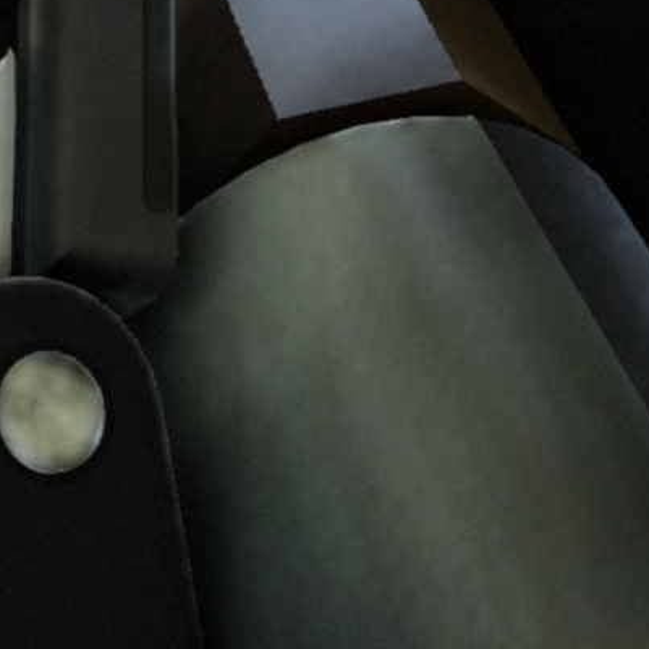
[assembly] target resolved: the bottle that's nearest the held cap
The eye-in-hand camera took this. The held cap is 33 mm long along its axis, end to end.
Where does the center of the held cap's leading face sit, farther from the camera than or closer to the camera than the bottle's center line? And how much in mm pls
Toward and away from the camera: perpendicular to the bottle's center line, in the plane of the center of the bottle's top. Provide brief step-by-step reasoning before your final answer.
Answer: Leading end at [353, 338], bottle at [374, 277]
Gap along the axis ≈ 3.1 mm
Pushed straight on, it lands at [336, 297]
Its miss has a component of 2.2 px farther from the camera
Scale that way ≈ 13.59 px/mm
Offset = 2.2 / 13.59 = 0.2 mm
=> Farther, 0.2 mm
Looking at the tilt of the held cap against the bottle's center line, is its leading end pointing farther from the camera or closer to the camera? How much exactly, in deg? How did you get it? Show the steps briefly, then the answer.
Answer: Leading end at [353, 338]
10 mm back along its center line: [421, 486]
If it were straight, that would be at [413, 482]
The difference has a component of 7.6 px farther from the camera
At about 14.04 px/mm, that's 7.6 / 14.04 = 0.5 mm
Its back end leans asin(0.5 / 10) = 3° that way, so its leading end points closer to the camera
=> Closer, 3 degrees
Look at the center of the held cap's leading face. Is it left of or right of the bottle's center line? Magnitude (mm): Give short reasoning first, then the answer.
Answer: Leading end at [353, 338], bottle at [374, 277]
Gap along the axis ≈ 3.1 mm
Pushed straight on, it lands at [336, 297]
Its miss has a component of 42.4 px left
Scale that way ≈ 18.9 px/mm
Offset = 42.4 / 18.9 = 2.2 mm
=> Left, 2.2 mm
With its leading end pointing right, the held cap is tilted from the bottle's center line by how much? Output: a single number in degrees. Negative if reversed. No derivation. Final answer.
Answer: -1
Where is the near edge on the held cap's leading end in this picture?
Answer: [267, 141]
